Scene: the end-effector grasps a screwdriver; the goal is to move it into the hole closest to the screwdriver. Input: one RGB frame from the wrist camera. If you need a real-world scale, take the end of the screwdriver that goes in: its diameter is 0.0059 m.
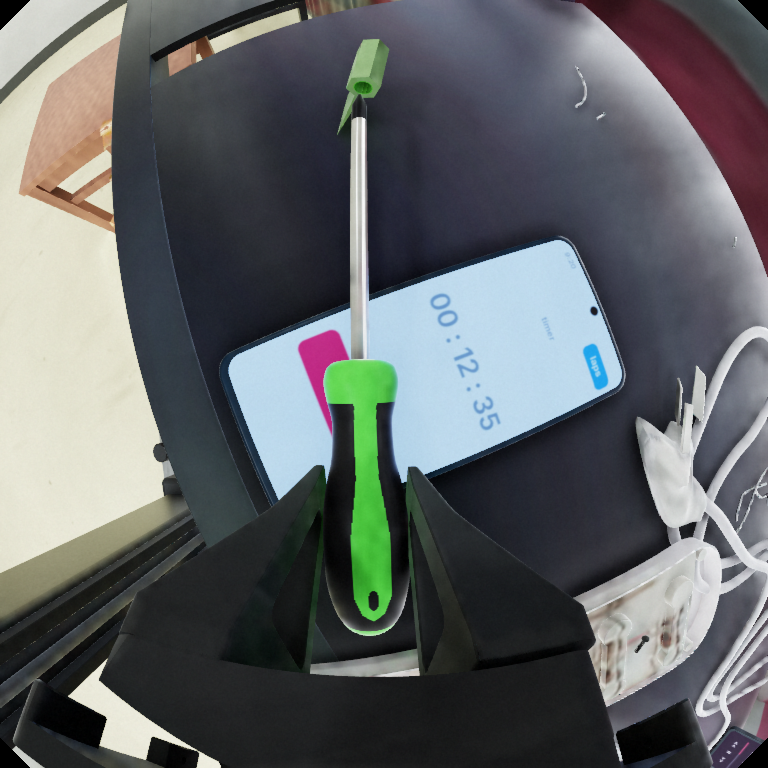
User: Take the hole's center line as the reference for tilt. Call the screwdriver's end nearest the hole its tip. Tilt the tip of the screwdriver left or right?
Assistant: Right
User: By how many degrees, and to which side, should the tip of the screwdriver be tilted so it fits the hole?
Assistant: 8° to the right
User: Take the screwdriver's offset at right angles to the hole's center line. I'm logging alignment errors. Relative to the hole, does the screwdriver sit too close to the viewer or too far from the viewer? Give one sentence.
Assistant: It sits too close to the viewer.
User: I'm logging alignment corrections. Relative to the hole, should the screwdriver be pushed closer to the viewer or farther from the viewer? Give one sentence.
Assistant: It should be pushed farther from the viewer.
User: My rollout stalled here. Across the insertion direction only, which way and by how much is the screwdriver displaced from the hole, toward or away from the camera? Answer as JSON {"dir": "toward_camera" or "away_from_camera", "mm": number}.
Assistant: {"dir": "toward_camera", "mm": 2.2}
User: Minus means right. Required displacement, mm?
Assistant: -0.6 mm
